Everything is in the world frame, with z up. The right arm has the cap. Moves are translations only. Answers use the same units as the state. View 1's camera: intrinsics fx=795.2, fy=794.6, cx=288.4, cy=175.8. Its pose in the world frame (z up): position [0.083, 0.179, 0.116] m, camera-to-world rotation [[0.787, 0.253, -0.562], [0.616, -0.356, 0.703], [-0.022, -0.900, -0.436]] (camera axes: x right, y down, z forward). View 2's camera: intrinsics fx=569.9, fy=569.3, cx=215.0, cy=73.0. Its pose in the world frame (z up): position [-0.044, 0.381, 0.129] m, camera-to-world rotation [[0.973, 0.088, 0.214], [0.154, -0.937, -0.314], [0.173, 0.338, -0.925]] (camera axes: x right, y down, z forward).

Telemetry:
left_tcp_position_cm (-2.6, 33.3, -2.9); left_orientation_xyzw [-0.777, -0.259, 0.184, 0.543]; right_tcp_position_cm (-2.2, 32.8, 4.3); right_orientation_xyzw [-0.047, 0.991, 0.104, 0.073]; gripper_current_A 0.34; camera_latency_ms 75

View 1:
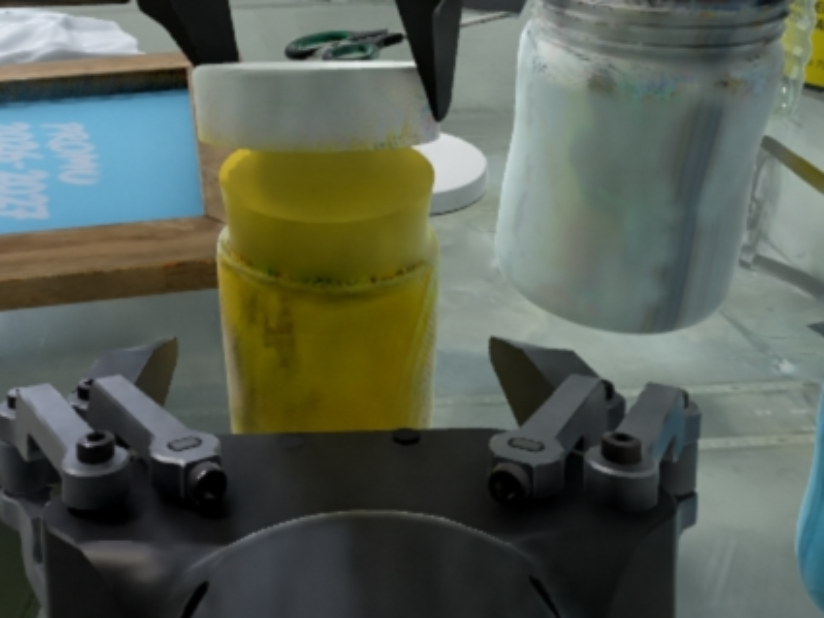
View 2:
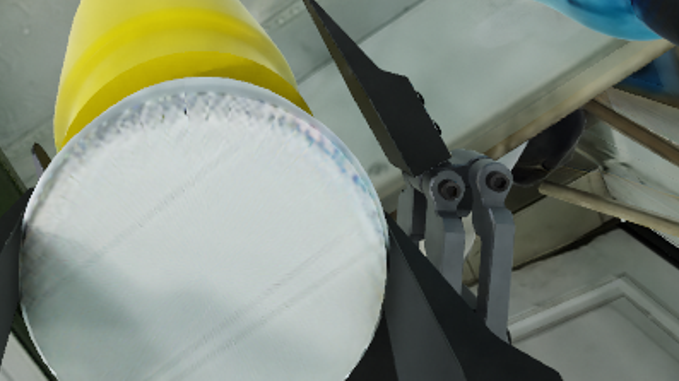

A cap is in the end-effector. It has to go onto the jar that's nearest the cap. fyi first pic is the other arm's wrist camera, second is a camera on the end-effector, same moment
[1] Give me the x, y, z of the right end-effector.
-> (-2.2, 32.8, 4.3)

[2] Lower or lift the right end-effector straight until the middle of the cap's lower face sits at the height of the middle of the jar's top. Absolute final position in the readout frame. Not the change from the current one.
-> (-2.2, 32.8, 3.2)

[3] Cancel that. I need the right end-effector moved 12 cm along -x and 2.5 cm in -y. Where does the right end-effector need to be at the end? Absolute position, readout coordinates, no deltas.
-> (-14.2, 30.3, 4.3)

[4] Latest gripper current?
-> 0.34 A
